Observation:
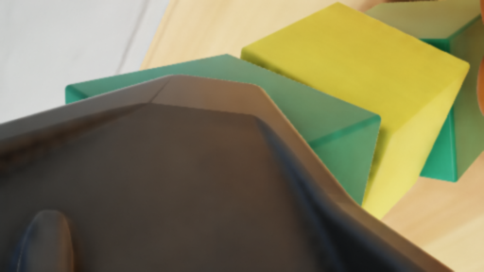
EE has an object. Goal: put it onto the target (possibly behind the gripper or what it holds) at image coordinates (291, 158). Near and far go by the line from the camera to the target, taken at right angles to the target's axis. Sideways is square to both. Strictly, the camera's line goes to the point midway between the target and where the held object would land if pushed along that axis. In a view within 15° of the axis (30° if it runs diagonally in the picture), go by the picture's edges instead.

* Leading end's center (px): [284, 166]
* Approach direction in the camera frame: [0.65, -0.42, 0.63]
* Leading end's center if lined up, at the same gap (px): [272, 172]
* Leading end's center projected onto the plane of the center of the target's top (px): [303, 151]

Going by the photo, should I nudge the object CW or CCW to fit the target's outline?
Nudge it 11.1° CW.

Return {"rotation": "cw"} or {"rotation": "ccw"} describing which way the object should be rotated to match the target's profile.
{"rotation": "cw"}

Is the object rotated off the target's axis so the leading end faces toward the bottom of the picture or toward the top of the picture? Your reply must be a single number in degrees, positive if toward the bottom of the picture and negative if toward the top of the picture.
9.6

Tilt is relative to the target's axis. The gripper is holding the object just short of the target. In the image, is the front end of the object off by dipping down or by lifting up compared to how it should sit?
down

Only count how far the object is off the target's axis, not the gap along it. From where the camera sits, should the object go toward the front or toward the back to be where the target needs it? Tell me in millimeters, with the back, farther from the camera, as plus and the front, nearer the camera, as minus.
+3.3 mm

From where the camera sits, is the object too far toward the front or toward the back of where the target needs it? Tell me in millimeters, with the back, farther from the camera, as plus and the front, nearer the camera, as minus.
-3.3 mm
